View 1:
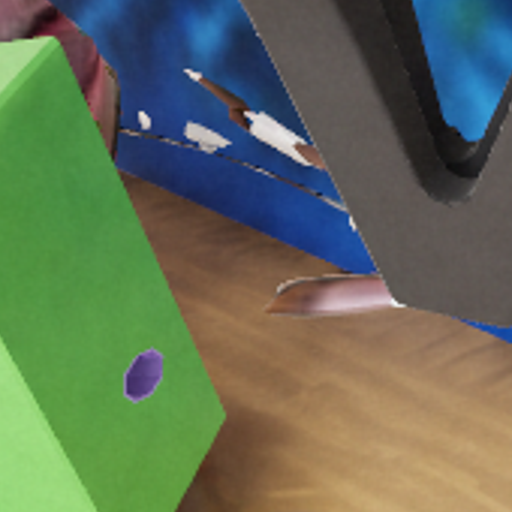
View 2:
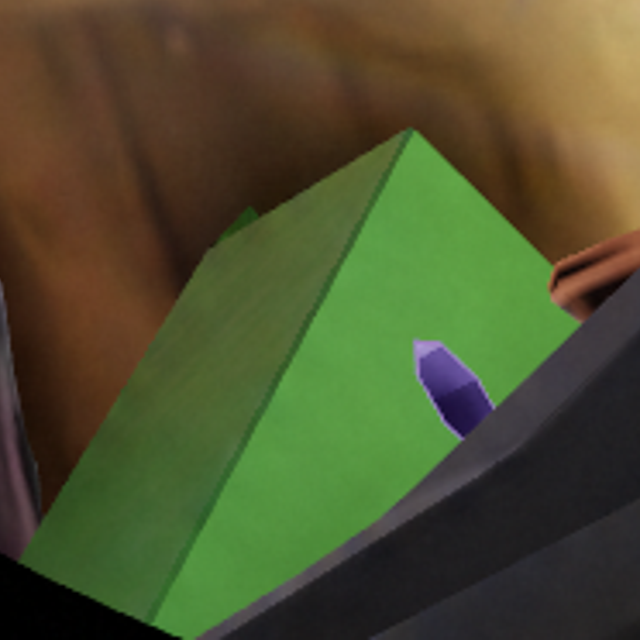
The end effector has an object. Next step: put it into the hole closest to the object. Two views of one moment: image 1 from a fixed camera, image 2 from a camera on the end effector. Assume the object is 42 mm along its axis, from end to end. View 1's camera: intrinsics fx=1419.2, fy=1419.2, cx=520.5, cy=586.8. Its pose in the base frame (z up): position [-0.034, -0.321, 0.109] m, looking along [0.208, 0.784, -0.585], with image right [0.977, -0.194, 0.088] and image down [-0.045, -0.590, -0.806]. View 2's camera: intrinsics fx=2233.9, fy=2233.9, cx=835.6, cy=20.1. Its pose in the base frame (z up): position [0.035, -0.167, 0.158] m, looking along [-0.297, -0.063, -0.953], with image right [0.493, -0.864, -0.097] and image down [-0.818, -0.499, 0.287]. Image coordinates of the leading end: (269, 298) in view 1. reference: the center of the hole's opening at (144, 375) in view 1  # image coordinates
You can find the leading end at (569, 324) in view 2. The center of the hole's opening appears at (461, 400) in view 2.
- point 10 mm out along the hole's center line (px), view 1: (220, 371)
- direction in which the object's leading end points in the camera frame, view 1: [-0.93, -0.02, 0.37]
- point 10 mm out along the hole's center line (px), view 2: (569, 345)
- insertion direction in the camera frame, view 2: [-0.77, 0.43, 0.47]
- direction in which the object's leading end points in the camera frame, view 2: [-0.80, 0.35, 0.49]
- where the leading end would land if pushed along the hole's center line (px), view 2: (378, 423)
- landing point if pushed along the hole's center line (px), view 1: (138, 306)

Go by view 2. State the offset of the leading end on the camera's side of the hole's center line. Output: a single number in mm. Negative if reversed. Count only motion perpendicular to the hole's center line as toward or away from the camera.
7.8

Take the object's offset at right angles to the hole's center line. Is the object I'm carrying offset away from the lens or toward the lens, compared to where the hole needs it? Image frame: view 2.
It's offset toward the lens.

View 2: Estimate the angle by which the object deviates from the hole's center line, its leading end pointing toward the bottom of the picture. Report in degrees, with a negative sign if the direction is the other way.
-5

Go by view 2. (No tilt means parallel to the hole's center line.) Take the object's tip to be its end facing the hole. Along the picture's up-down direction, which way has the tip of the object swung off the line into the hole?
Upward

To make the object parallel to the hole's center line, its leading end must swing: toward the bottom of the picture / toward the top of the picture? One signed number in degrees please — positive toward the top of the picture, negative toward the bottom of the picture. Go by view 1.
0
